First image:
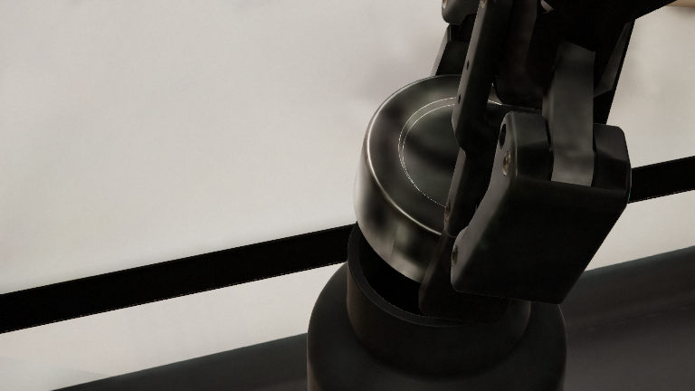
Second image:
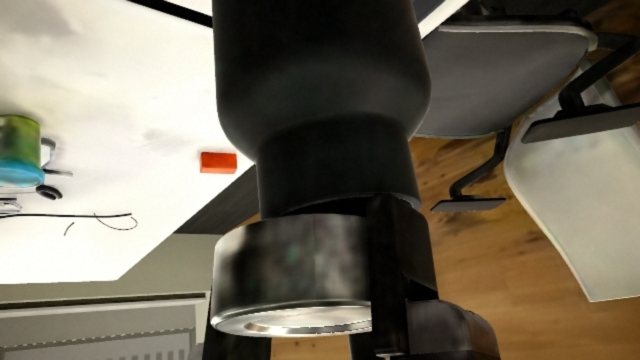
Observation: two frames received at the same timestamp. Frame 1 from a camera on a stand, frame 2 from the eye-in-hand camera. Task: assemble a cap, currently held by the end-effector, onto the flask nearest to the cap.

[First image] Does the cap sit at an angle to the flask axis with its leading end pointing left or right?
Left

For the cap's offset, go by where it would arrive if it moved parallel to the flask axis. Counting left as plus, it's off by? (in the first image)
-4 mm

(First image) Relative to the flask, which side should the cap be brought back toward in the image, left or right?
Left

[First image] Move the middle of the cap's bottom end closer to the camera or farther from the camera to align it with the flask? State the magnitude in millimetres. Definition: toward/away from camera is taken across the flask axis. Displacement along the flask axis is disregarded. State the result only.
9 mm closer

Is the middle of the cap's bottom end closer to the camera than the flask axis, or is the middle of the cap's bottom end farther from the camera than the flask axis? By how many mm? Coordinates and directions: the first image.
9 mm farther
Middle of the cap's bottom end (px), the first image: (460, 208)
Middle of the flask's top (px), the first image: (440, 251)
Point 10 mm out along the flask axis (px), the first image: (441, 227)
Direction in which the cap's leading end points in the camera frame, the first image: [-0.14, 0.62, 0.77]
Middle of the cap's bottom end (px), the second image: (311, 248)
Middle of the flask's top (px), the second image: (341, 220)
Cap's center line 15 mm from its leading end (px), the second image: (313, 299)
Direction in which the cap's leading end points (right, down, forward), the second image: [-0.05, -0.89, 0.45]
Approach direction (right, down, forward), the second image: [-0.13, -0.93, 0.34]
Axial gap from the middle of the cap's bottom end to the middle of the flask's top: 7 mm
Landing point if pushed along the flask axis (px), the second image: (309, 225)
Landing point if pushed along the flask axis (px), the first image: (459, 225)

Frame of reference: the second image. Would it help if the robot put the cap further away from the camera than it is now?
No

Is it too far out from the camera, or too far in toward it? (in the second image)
Too far out from the camera, 1 mm.

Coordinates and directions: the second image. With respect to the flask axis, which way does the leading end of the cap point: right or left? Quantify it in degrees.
4° right
